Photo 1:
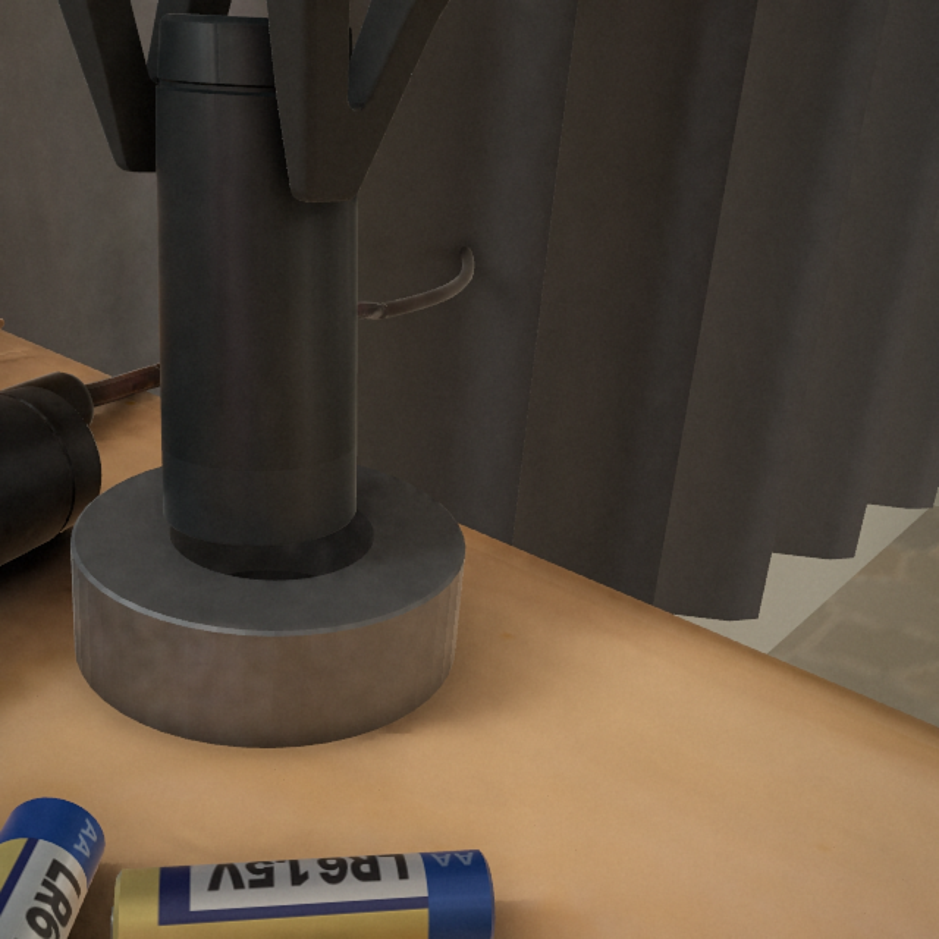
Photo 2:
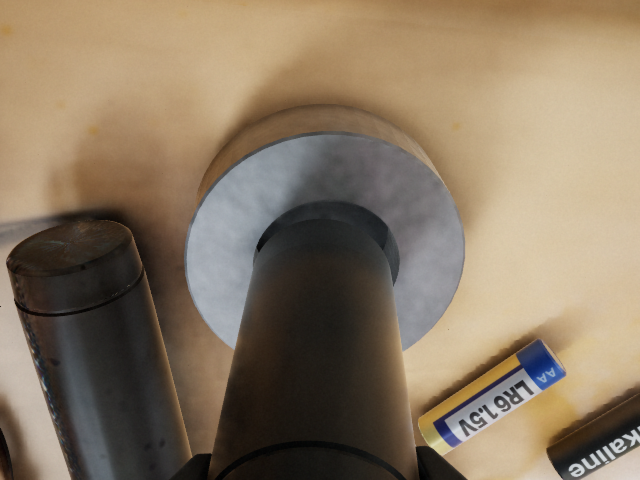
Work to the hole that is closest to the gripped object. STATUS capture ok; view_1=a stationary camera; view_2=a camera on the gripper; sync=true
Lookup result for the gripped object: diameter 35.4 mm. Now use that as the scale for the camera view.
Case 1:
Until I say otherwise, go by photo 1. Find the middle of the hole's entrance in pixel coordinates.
x=273, y=530
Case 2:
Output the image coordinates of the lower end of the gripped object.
x=260, y=510
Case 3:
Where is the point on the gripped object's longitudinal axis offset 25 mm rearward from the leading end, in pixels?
x=259, y=381
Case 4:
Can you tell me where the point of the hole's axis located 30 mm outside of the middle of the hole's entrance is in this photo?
x=277, y=381
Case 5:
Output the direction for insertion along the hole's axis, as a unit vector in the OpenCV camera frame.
[-0.09, 0.91, 0.41]
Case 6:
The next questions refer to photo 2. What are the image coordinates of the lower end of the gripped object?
x=321, y=281
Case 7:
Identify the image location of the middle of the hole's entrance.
x=326, y=266
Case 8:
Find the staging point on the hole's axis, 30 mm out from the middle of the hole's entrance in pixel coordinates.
x=337, y=337
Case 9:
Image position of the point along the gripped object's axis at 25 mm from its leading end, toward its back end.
x=319, y=336
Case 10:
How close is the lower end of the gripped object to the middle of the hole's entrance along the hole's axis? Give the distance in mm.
4.3 mm
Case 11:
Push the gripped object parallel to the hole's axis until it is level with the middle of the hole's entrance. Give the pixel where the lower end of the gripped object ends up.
x=320, y=273
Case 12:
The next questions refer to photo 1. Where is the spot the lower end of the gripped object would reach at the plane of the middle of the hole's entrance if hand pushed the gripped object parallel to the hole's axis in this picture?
x=260, y=531
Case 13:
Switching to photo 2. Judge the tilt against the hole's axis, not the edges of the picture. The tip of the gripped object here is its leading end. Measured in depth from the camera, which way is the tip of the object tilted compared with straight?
Away from the camera
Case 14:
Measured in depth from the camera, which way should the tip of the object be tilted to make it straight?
Toward the camera
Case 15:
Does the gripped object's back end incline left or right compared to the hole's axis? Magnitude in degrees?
5° left
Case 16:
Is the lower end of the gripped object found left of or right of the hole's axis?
left
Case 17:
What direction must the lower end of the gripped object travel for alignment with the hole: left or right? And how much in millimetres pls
1.8 mm right
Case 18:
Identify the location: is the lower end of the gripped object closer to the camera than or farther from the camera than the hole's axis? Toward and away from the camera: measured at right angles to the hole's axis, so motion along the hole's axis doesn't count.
farther
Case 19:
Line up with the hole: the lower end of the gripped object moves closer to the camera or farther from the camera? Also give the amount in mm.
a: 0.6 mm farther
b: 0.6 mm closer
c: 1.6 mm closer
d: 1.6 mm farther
c
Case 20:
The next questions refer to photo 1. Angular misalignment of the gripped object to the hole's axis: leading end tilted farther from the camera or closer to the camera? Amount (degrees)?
6° closer
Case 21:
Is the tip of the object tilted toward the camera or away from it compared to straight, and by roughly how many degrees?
Toward the camera, 6°
